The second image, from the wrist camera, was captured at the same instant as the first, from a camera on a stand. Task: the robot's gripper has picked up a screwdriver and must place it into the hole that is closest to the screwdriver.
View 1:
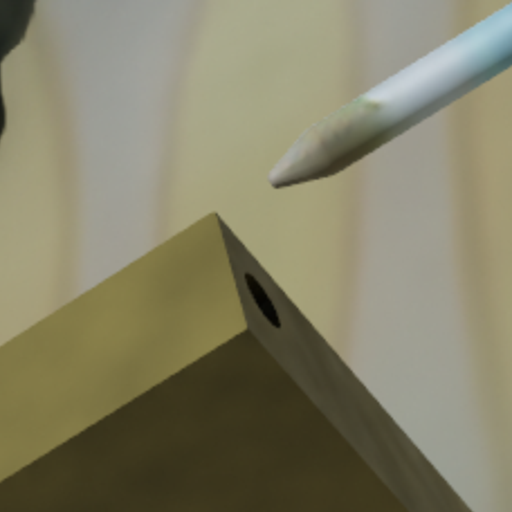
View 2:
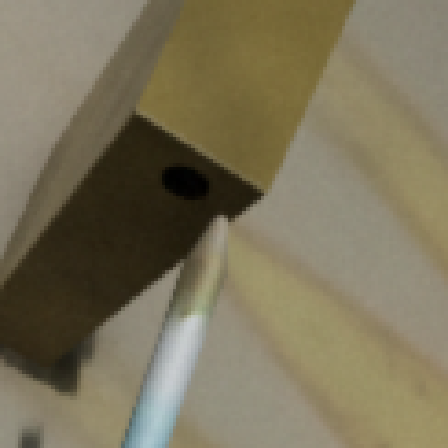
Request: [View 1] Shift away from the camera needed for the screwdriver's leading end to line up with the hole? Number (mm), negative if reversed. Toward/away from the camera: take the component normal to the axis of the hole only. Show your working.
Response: View 1: leading end at [270, 183], hole at [262, 300]
View 2: leading end at [221, 217], hole at [184, 182]
Let g be the gap along the axis, d the offset away from view 1's camera, and s the offset downward in view 1
s ≈ -9.8 mm
In view 1 it looks 7.0 mm out along the axis: 0.98 g + 0.21 d = 7.0
In view 2 it looks 6.0 mm across the axis (right is positive): 0.64 d - 0.77 s = 6.0
Solving: g = 7.7 mm, d = -2.4 mm
Answer: 2.4
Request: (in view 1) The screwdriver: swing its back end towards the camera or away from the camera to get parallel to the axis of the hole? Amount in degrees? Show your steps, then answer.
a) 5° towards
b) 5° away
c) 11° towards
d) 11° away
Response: If it were straight, the screwdriver would be seen about 79° from end-on
It's seen about 90° from end-on
Its back end leans 90 - 79 = 11° away from the camera, so its leading end points towards the camera
Answer: c
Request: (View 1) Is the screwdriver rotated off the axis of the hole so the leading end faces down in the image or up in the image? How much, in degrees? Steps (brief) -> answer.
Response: Leading end at [270, 183]
20 mm back along its center line: [434, 78]
If it were straight, that would be at [434, 79]
The difference has a component of 1.5 px up in the image
At about 9.84 px/mm, that's 1.5 / 9.84 = 0.2 mm
Its back end leans asin(0.2 / 20) = 1° that way, so its leading end points down in the image
Answer: down, 1°
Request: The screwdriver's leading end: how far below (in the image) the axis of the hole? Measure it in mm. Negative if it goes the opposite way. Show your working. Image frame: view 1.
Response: Leading end at [270, 183], hole at [262, 300]
Gap along the axis ≈ 7.8 mm
Pushed straight in, it lands at [208, 222]
Its miss has a component of 94.6 px up in the image
Scale that way ≈ 9.63 px/mm
Offset = 94.6 / 9.63 = 9.8 mm
Answer: -9.8
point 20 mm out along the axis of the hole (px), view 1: [423, 200]
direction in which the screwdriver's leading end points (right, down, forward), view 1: [-0.84, 0.54, 0.05]
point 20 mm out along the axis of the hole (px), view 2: [124, 315]
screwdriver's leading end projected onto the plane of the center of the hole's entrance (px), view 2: [246, 162]
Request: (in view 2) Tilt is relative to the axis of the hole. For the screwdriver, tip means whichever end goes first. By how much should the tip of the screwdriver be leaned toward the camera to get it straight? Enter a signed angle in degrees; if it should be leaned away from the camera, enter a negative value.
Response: -9°
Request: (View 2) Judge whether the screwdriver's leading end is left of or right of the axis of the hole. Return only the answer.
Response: right
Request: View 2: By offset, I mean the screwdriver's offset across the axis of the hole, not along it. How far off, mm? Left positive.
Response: -6.3 mm
